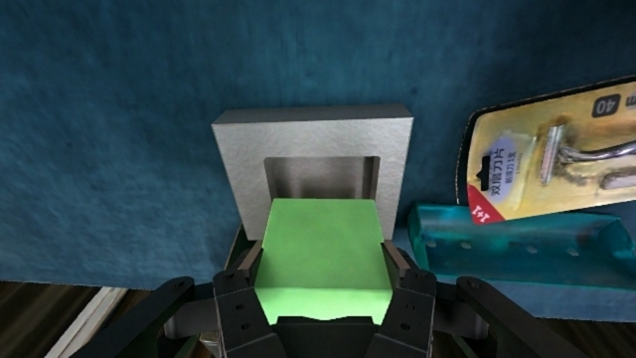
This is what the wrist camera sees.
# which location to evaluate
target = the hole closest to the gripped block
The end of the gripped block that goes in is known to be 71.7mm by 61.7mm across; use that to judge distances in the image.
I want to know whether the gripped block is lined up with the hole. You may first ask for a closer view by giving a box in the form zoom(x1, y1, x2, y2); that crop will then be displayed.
zoom(170, 58, 470, 358)
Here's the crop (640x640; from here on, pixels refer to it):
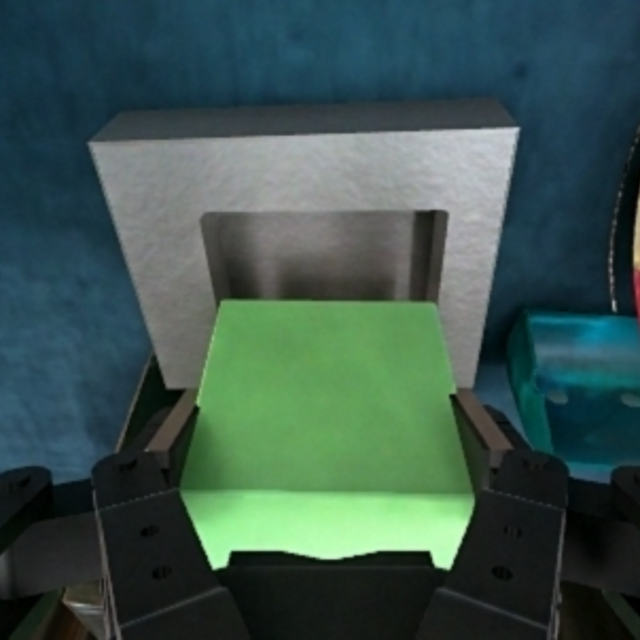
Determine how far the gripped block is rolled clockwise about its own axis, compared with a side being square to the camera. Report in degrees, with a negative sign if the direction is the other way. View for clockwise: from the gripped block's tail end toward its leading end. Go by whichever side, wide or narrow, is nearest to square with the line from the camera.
-2
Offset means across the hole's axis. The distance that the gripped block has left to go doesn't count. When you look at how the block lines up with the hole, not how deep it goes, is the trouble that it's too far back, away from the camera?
Yes
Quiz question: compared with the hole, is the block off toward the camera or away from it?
Away from it
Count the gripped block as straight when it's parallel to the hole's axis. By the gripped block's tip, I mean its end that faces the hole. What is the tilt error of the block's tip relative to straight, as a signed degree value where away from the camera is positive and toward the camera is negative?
-2°
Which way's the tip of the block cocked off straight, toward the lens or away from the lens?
Toward
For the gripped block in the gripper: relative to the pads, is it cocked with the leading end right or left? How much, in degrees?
Right, 2 degrees
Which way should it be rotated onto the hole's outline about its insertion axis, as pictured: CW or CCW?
CCW
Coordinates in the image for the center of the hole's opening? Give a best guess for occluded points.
(325, 296)
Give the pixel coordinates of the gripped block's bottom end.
(326, 361)
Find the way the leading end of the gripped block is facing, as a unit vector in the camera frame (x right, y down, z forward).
[0.05, -0.60, 0.80]
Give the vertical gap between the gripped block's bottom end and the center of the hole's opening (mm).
3.8 mm
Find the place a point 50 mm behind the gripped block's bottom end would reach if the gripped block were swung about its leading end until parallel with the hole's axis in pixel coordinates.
(322, 491)
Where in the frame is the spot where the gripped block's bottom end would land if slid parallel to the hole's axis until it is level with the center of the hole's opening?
(326, 353)
